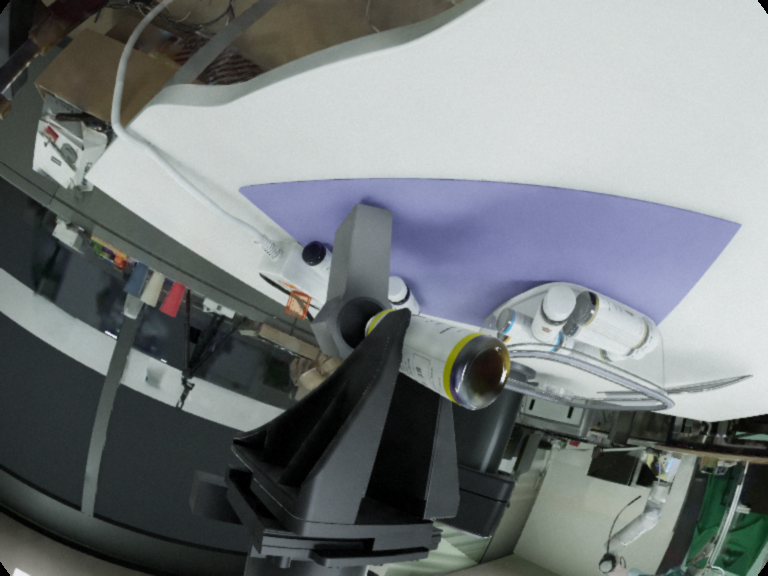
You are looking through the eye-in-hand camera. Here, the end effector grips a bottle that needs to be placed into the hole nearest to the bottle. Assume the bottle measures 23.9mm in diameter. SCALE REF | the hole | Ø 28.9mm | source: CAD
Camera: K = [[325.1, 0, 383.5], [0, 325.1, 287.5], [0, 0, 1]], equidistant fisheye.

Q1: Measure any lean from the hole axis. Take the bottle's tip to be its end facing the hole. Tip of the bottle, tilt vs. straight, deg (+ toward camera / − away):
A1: 7°
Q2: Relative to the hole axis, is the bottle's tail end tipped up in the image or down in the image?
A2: Down
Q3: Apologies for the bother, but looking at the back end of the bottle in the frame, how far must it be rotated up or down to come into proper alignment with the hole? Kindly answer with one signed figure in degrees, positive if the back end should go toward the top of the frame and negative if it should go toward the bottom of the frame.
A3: +13°
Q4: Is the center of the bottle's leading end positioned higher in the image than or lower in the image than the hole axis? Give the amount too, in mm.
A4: Lower, 3 mm
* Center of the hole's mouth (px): x=364, y=325
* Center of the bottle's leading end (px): x=380, y=330
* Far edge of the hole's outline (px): x=388, y=324
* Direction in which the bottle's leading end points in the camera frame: [-0.47, -0.09, 0.88]
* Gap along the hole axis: 28 mm
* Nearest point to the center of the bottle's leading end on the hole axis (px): x=382, y=324
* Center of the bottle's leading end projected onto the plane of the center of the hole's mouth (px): x=363, y=331
